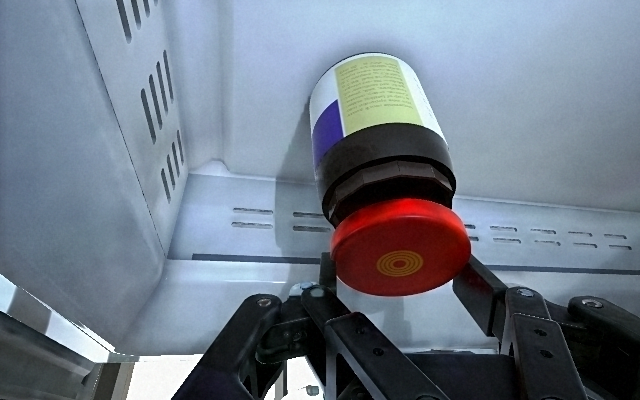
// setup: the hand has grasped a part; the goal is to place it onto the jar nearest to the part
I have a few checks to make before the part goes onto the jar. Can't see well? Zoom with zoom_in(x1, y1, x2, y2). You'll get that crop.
zoom_in(280, 80, 480, 280)
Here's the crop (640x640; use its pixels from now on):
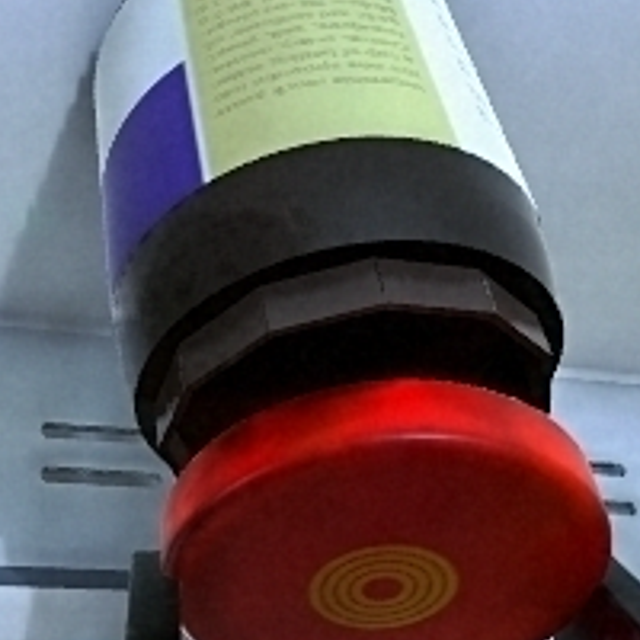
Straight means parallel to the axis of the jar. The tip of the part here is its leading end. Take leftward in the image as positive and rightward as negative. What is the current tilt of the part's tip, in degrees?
-2°
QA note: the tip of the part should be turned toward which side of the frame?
Left
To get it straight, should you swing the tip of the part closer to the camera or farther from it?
closer
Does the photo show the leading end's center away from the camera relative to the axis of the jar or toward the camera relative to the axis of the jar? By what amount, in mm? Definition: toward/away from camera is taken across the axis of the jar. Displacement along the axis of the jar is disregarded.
13.7 mm away
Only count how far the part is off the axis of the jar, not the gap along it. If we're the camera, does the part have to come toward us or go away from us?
toward us
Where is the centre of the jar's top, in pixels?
[354, 432]
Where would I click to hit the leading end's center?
[370, 528]
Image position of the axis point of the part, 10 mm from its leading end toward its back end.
[381, 583]
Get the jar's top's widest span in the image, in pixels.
399
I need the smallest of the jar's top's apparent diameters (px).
206
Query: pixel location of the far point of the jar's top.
[374, 519]
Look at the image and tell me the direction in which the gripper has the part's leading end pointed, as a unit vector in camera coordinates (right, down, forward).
[0.02, -0.70, 0.72]
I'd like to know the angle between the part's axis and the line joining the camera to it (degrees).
53
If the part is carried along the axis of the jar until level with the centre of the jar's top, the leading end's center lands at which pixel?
[359, 478]
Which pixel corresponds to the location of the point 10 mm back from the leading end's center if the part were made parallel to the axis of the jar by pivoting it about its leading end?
[385, 588]
